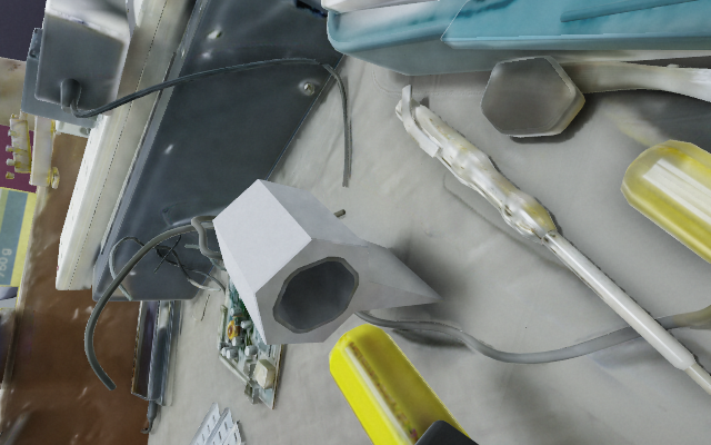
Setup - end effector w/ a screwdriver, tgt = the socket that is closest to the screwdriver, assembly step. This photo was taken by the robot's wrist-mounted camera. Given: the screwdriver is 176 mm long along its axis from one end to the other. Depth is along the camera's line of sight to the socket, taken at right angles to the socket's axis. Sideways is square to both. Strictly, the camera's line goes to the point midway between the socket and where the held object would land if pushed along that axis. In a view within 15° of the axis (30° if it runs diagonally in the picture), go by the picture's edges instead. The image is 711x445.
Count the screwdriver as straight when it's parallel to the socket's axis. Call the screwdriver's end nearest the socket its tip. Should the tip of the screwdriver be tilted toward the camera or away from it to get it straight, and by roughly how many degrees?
Away from the camera, 14°
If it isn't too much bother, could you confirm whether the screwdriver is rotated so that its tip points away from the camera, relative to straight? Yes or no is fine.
No
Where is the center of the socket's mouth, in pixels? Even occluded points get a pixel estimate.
(318,295)
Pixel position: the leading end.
(347,337)
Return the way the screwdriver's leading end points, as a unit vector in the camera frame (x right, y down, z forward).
[-0.58, -0.61, 0.54]
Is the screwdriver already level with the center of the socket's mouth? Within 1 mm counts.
no
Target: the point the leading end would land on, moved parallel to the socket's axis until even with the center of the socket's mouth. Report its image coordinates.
(316,296)
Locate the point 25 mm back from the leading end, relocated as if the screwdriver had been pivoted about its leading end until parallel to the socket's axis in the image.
(400,409)
